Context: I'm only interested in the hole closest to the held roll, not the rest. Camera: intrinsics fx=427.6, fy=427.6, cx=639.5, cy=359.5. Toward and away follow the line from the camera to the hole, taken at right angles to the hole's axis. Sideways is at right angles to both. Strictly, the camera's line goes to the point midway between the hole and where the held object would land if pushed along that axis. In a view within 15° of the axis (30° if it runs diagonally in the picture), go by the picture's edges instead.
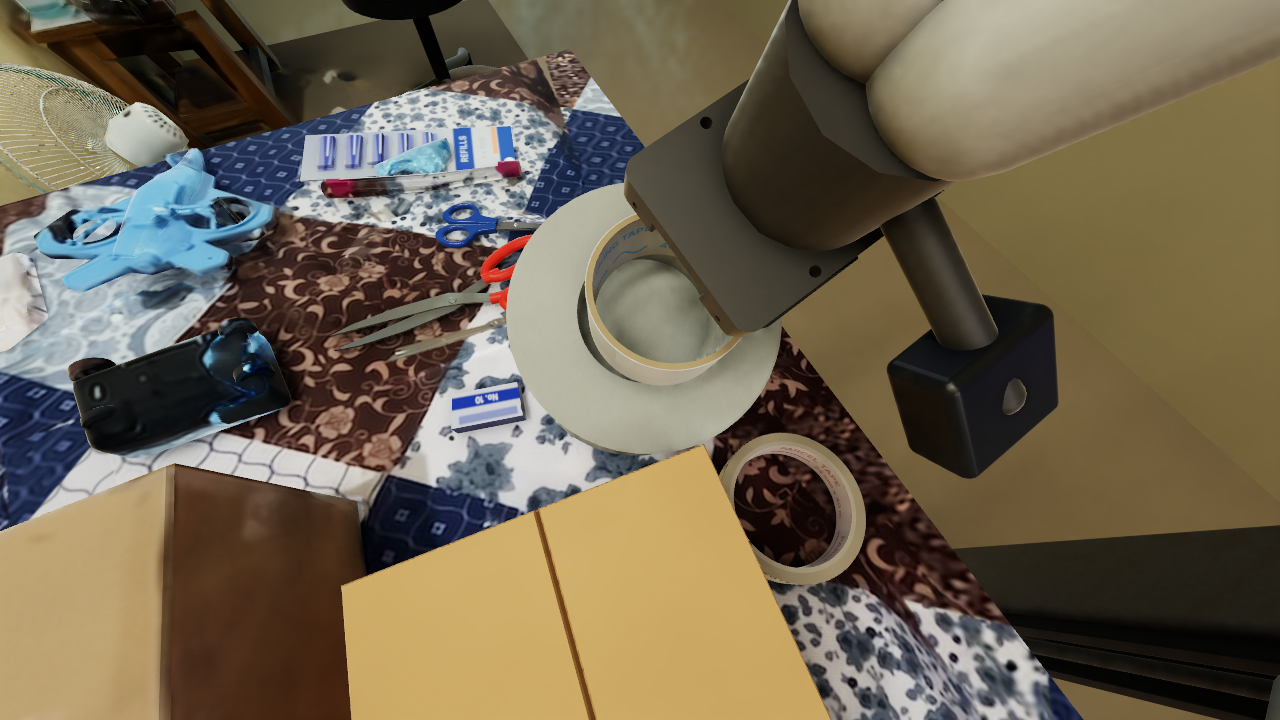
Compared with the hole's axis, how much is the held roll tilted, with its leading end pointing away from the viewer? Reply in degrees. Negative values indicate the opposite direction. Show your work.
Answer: If it were straight, the held roll would be seen about 15° from end-on
It's seen about 19° from end-on
Its rear end leans 19 - 15 = 4° away from the viewer, so its leading end points toward the viewer
So: -4

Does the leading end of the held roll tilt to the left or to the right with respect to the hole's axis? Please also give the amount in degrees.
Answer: right, 4°
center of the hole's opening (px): [648, 312]
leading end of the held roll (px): [660, 315]
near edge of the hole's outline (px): [611, 372]
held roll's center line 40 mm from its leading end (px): [670, 289]
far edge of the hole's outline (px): [683, 255]

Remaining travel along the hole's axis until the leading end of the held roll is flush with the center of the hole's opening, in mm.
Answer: Can't tell exactly when looking along the axis: roughly 0 to 17 mm. A side view would help.
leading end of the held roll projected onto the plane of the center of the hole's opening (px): [658, 317]
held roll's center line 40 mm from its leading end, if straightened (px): [672, 296]
